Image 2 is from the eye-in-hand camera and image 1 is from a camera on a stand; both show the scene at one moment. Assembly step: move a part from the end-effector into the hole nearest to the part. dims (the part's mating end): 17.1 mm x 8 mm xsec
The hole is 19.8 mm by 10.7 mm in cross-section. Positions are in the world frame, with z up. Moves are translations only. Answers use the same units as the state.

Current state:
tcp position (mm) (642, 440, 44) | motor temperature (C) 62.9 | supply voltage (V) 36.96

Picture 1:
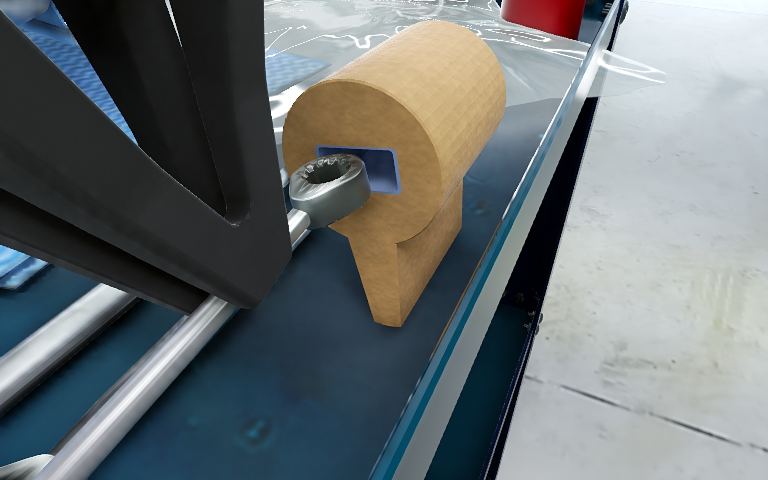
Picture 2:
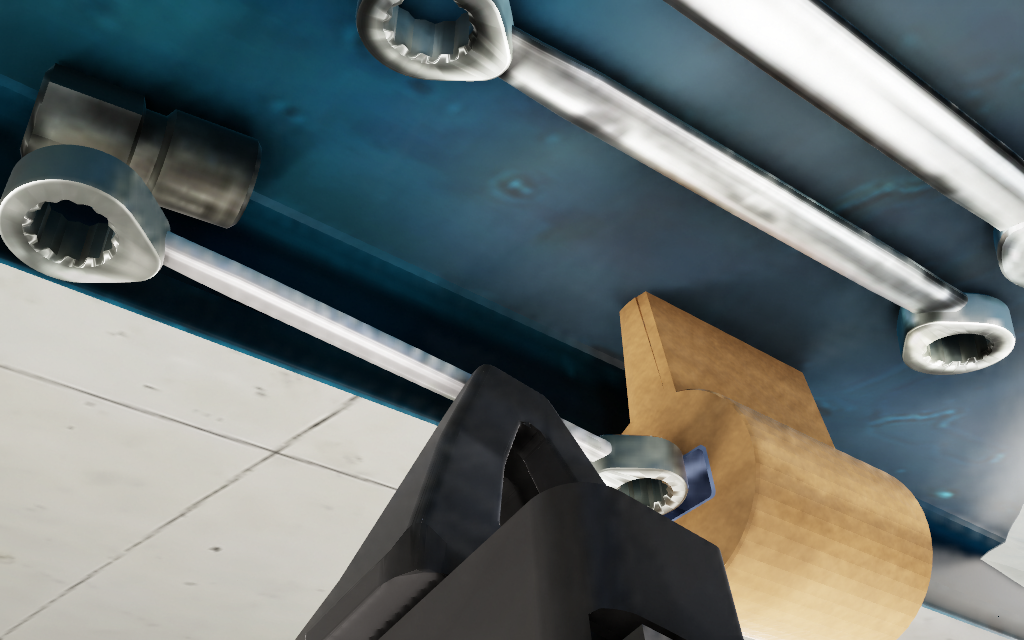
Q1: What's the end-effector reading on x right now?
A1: 642 mm
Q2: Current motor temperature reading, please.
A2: 62.9 C
